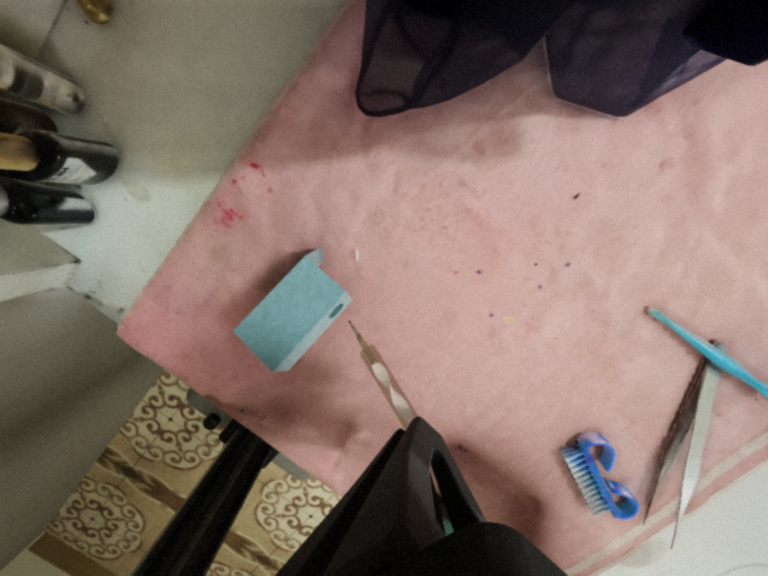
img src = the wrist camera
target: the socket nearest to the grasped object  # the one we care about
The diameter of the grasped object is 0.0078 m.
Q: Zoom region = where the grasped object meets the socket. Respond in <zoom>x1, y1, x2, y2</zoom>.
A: <zoom>330, 280, 430, 380</zoom>
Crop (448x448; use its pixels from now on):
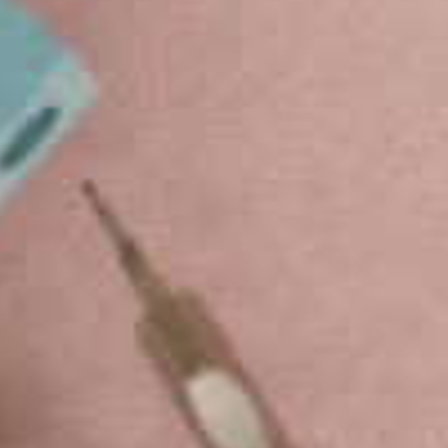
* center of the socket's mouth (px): (28, 138)
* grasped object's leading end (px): (85, 182)
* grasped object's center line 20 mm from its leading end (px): (179, 336)
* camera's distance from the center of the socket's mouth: 15.8 cm
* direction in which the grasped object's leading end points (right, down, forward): [-0.53, -0.74, 0.41]
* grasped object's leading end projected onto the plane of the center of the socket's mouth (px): (32, 133)

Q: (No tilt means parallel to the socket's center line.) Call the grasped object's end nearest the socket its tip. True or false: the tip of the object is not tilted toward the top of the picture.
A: False

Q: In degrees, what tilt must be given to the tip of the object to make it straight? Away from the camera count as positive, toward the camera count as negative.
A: -11°

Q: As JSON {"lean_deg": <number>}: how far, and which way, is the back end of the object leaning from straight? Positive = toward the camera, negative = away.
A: {"lean_deg": 11}
